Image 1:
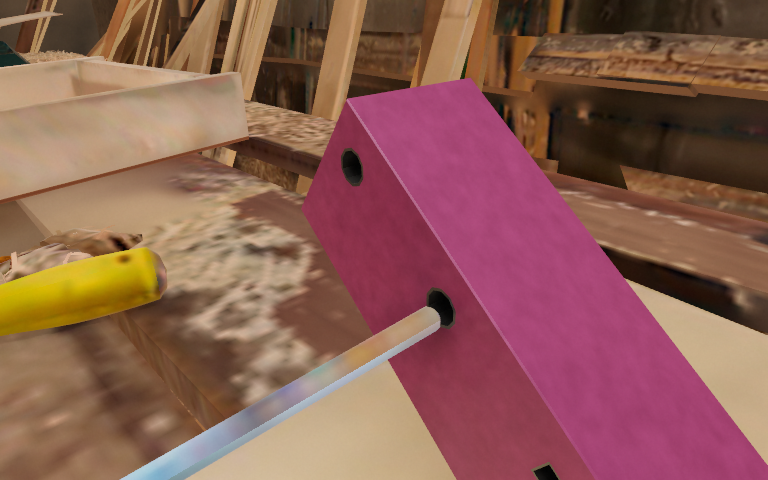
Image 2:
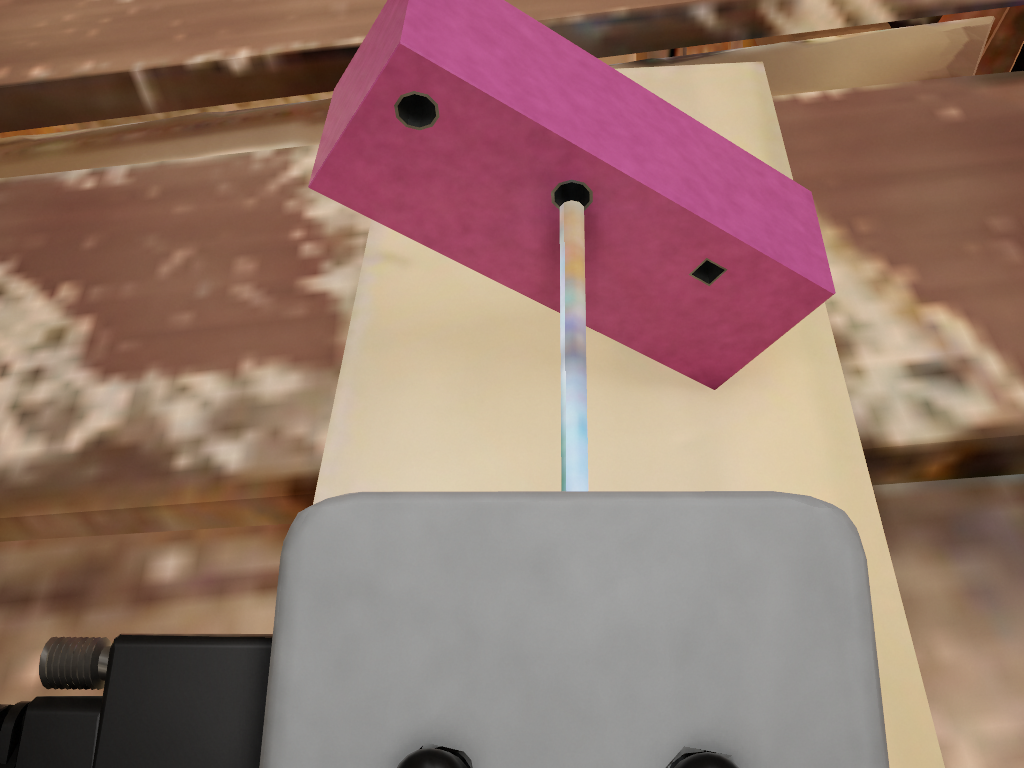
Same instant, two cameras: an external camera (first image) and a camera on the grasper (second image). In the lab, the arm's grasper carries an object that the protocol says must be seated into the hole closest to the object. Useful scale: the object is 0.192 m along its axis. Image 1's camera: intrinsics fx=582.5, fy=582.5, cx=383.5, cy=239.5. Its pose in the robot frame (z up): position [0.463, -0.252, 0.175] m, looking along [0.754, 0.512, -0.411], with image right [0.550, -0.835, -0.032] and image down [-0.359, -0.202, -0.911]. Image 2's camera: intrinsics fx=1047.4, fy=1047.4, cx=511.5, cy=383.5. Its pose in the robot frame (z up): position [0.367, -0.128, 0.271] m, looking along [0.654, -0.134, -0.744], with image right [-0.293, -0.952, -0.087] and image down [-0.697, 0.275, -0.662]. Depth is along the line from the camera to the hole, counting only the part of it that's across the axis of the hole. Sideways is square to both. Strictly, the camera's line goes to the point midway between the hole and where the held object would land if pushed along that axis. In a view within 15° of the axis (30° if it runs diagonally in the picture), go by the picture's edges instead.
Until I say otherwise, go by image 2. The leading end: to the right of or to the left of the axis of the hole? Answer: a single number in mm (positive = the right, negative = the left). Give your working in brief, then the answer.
Leading end at [571, 205], hole at [572, 196]
Gap along the axis ≈ 1.3 mm
Pushed straight in, it lands at [571, 201]
Its miss has a component of 0.2 px to the left
Scale that way ≈ 3.86 px/mm
Offset = 0.2 / 3.86 = 0.1 mm
Answer: -0.1

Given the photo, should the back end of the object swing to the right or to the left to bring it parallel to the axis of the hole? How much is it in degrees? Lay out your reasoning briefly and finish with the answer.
Leading end at [571, 205]
50 mm back along its center line: [573, 358]
If it were straight, that would be at [571, 344]
The difference has a component of 1.7 px to the right
At about 4.36 px/mm, that's 1.7 / 4.36 = 0.4 mm
Its back end leans asin(0.4 / 50) = 0° that way
Answer: 0°

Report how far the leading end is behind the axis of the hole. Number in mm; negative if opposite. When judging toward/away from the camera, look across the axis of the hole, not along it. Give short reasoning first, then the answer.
Image 2: leading end at [571, 205], hole at [572, 196]
Image 1: leading end at [436, 315], hole at [440, 308]
Let g be the gap along the axis, d the offset away from image 2's camera, and s the offset to the right in image 2
s ≈ -0.1 mm
In image 2 it looks 2.1 mm out along the axis: 0.62 g + 0.78 d = 2.1
In image 1 it looks 1.2 mm across the axis (down is positive): 0.75 d + 0.67 s = 1.2
Solving: g = 1.3 mm, d = 1.7 mm
Answer: 1.7

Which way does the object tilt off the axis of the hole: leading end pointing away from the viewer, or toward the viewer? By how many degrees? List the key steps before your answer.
If it were straight, the object would be seen about 39° from end-on
It's seen about 45° from end-on
Its back end leans 45 - 39 = 6° away from the viewer, so its leading end points toward the viewer
Answer: 6° toward
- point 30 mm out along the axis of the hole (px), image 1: [340, 353]
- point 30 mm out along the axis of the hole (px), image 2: [572, 275]
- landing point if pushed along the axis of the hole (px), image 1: [440, 313]
